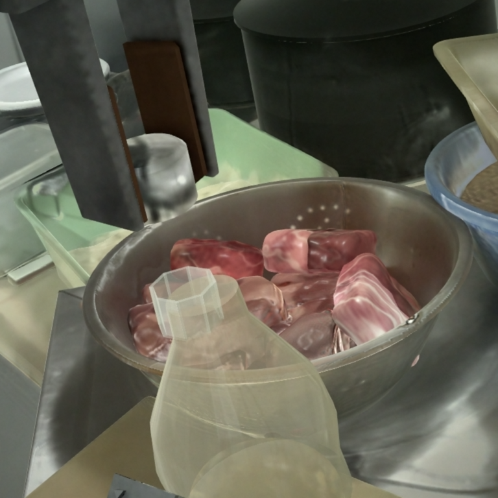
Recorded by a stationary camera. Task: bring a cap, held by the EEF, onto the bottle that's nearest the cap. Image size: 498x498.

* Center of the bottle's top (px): (182, 283)
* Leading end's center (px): (155, 202)
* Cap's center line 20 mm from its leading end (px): (141, 150)
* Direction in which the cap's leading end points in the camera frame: [0.18, 0.85, 0.50]
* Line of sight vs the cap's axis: 63 degrees
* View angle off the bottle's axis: 59 degrees
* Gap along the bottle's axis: 32.7 mm
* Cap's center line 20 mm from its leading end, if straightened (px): (142, 150)
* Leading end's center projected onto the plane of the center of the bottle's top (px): (174, 282)
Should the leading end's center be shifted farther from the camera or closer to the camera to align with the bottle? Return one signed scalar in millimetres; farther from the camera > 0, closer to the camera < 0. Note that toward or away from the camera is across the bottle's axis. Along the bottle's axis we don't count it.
-2.3
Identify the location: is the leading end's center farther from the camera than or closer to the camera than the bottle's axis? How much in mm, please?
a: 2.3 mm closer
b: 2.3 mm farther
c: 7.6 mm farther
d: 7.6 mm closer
b
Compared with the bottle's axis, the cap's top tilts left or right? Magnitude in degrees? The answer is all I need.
Left, 1 degree
